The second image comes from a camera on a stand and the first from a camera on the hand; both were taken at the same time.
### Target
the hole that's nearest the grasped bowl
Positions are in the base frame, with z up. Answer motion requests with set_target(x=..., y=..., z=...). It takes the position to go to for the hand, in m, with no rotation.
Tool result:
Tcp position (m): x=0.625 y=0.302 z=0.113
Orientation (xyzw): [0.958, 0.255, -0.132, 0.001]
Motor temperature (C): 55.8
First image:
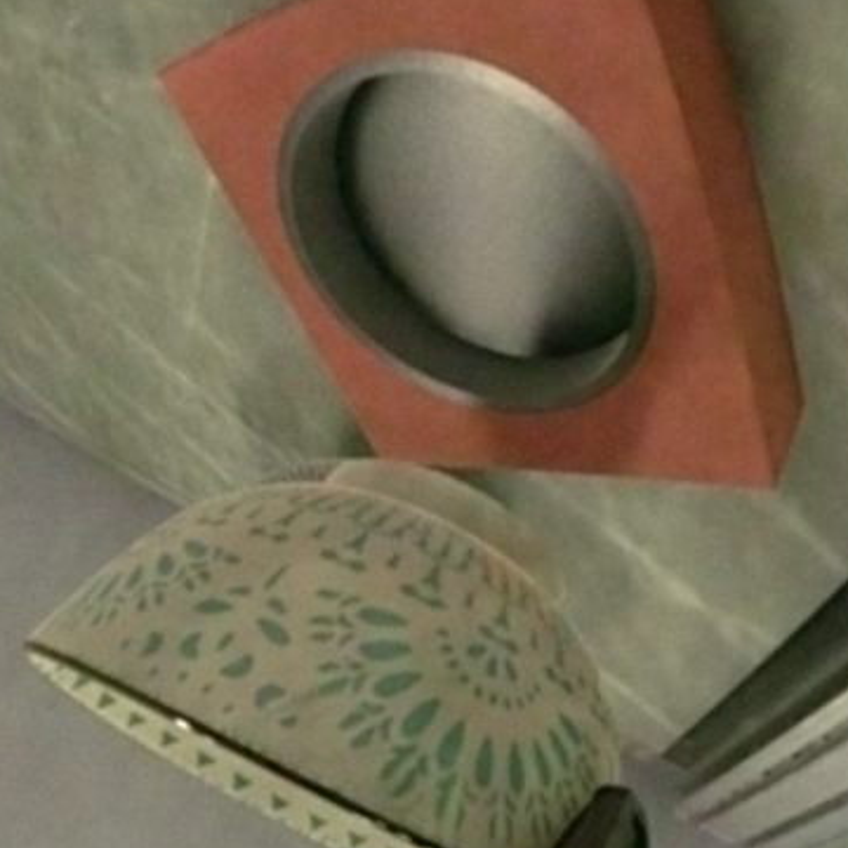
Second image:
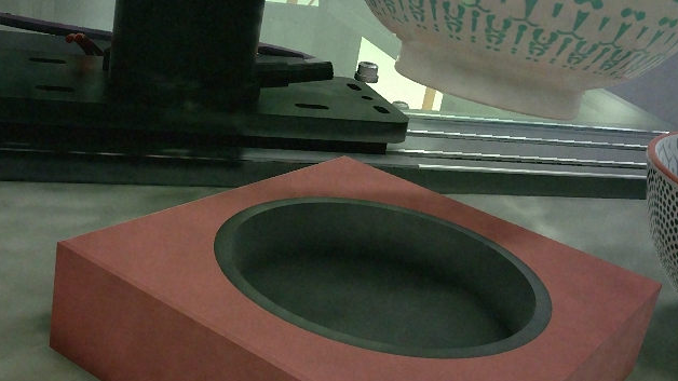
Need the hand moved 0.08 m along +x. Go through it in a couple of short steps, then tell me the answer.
Now at x=0.625 y=0.302 z=0.113
Move by x=0.080 y=0.000 z=0.000
x: 0.625 + 0.080 = 0.705
y: 0.302 + 0.000 = 0.302
z: 0.113 + 0.000 = 0.113
=> set_target(x=0.705, y=0.302, z=0.113)
